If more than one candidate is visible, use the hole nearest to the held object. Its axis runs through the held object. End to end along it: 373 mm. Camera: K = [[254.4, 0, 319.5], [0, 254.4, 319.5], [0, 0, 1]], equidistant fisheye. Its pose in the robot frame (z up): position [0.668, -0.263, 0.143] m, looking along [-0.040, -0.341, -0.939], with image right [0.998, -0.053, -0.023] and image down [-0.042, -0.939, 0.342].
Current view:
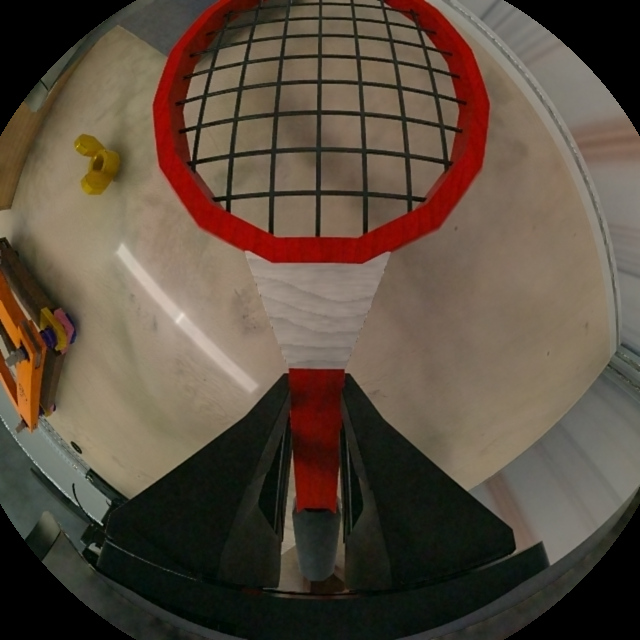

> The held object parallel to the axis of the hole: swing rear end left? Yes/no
Yes

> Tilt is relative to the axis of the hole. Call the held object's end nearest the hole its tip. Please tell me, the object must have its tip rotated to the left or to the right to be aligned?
To the right.

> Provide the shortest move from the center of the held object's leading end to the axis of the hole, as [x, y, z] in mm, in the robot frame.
[6.7, 0.0, 12.7]

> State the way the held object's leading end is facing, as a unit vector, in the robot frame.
[-0.06, -0.99, 0.14]

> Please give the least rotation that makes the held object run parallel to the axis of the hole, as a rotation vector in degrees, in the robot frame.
[8, 0, 3]

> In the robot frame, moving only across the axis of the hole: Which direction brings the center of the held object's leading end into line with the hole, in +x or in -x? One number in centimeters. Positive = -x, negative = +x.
-0.7

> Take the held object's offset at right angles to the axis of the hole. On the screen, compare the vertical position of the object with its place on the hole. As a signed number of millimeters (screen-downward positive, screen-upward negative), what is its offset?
-13 mm

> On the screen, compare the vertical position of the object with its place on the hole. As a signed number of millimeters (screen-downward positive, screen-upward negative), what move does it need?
+13 mm

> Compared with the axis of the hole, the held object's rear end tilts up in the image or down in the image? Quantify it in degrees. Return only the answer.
Up, 8°

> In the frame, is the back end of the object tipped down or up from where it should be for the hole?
up

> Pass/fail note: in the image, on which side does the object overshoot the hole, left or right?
Left

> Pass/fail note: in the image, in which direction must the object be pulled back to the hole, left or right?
Right
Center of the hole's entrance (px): (326, 583)
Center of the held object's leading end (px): (316, 567)
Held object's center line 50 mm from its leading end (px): (316, 538)
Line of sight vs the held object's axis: 22°
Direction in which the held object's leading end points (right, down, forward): [-0.01, 0.98, 0.21]

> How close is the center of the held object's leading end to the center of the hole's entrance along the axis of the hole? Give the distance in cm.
Can't tell exactly when looking along the axis: about 0 to 2.2 cm. A look from the side would help.
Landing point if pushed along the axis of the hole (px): (317, 568)
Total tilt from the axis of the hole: 9°
